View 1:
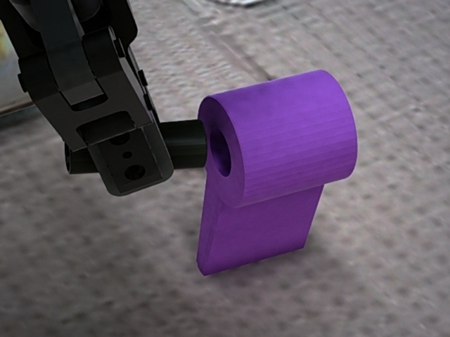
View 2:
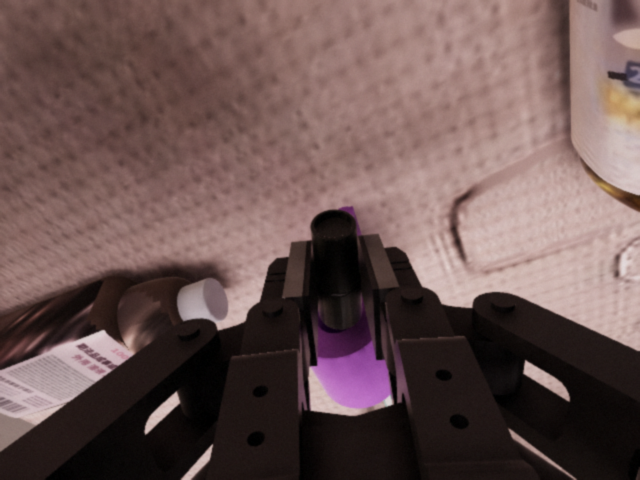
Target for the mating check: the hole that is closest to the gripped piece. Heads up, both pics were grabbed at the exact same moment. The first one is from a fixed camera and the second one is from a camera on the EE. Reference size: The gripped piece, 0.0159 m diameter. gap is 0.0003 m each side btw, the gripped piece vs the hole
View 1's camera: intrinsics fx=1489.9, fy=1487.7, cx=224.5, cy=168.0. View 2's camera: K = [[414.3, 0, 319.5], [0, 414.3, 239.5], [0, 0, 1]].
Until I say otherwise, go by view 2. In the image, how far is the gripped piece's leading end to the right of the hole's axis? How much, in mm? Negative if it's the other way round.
1.7
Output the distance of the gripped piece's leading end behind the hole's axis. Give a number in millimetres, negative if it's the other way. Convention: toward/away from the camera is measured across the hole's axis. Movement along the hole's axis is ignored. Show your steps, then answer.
View 2: leading end at (340, 311), hole at (336, 314)
View 1: leading end at (202, 143), hole at (220, 152)
Let g be the gap along the axis, d the offset away from view 2's camera, and s the offset to the right in view 2
s ≈ 1.7 mm
In view 2 it looks 0.5 mm out along the axis: 0.62 g + 0.78 d - 0.01 s = 0.5
In view 1 it looks 5.1 mm out along the axis: 0.94 g + 0.17 d + 0.3 s = 5.1
Solving: g = 5.6 mm, d = -3.8 mm
Answer: -3.8
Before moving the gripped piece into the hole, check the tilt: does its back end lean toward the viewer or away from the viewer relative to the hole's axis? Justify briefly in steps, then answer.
Leading end at (340, 311)
30 mm back along its center line: (335, 255)
If it were straight, that would be at (316, 256)
The difference has a component of 5.5 px toward the viewer
At about 2.18 px/mm, that's 5.5 / 2.18 = 2.5 mm
Its back end leans asin(2.5 / 30) = 5° that way, so its leading end points away from the viewer
Answer: toward
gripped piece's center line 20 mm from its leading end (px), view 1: (141, 148)
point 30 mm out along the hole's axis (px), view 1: (134, 173)
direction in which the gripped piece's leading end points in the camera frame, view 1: [0.97, -0.08, 0.23]
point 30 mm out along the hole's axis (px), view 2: (313, 262)
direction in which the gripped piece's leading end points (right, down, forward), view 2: [0.08, 0.71, 0.70]
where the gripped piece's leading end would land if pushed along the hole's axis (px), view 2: (344, 319)
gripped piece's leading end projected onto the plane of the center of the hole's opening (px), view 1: (217, 139)
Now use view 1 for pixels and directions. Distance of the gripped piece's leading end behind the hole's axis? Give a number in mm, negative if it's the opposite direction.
-0.3
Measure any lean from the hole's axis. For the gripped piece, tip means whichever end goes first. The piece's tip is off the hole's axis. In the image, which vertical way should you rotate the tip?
Up
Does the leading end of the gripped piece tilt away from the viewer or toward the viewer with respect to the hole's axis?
toward
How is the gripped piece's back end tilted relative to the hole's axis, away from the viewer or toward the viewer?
away
